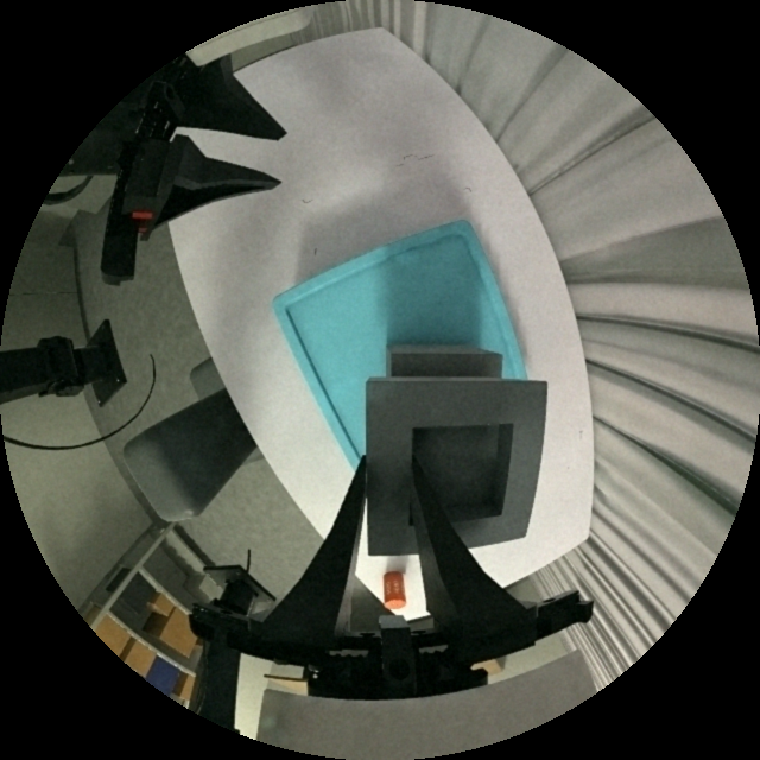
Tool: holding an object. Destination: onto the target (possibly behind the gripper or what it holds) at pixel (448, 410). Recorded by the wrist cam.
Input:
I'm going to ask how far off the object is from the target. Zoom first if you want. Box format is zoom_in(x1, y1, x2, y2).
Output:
zoom_in(200, 310, 510, 620)
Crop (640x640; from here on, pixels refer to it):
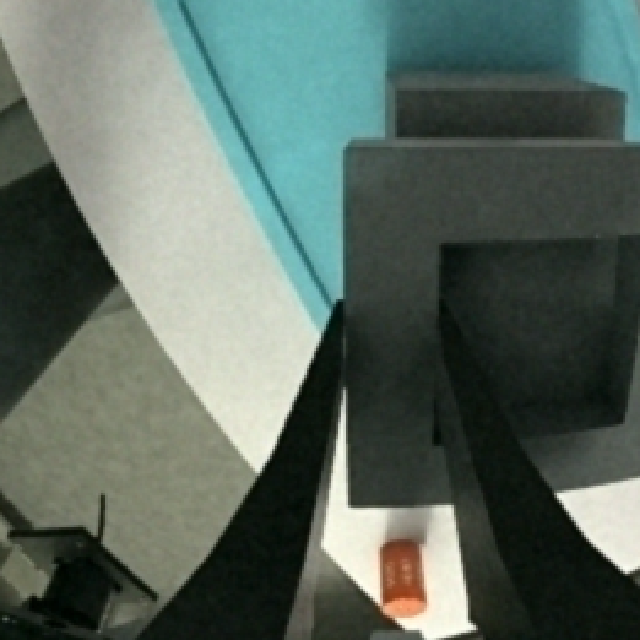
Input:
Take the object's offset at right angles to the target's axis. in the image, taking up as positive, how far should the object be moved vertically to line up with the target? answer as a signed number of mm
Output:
+17 mm
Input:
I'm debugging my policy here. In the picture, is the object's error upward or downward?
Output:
Downward
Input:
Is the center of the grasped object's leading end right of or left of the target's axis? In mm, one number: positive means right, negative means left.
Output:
-17
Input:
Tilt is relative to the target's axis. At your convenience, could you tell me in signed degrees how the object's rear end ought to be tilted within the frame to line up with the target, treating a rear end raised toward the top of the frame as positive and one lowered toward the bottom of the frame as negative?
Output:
-10°
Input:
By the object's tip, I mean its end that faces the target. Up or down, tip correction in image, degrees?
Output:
Up 10°
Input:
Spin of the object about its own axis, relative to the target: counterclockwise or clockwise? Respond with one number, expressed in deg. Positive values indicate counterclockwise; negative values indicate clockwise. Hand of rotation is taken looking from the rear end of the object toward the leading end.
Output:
-1
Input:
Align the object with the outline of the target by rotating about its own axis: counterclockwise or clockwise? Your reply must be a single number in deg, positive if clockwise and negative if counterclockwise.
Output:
-1
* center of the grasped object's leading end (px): (473, 261)
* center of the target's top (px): (513, 208)
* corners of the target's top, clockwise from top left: (394, 88), (628, 90), (604, 303), (393, 317)
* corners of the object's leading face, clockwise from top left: (349, 138), (591, 138), (576, 363), (351, 375)
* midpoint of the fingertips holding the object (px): (389, 310)
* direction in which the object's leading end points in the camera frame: [-0.02, -0.03, 1.00]
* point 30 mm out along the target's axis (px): (537, 237)
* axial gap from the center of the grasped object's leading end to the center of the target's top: 11 mm
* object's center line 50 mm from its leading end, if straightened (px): (508, 333)
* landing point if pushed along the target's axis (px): (468, 250)
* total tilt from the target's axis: 10°
